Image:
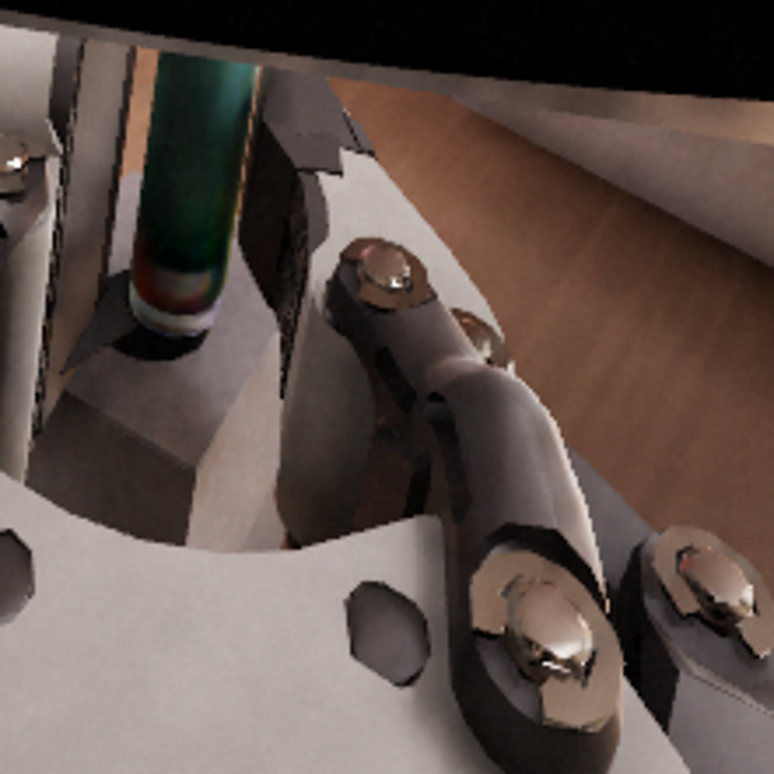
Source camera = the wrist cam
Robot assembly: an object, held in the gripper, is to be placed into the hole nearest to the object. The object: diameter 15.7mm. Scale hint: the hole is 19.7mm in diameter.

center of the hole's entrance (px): x=150, y=311
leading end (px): x=173, y=302
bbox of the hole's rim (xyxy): [89, 268, 210, 361]
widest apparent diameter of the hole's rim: 124 px
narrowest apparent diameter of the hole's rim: 91 px
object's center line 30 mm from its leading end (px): x=198, y=128
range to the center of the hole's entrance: 17.1 cm
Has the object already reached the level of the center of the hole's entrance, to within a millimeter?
yes
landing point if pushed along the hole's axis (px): x=173, y=306
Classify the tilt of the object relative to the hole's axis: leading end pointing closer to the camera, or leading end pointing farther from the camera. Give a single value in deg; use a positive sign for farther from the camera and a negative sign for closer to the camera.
0
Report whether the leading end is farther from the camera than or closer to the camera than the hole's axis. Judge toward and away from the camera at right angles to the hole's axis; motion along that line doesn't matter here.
farther
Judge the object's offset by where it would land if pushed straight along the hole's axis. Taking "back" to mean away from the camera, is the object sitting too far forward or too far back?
too far back
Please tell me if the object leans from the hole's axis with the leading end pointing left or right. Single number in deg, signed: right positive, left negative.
0
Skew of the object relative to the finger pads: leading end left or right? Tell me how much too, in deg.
0°
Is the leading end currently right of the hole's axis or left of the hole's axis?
right
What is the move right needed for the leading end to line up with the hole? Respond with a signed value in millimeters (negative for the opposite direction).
-3.4
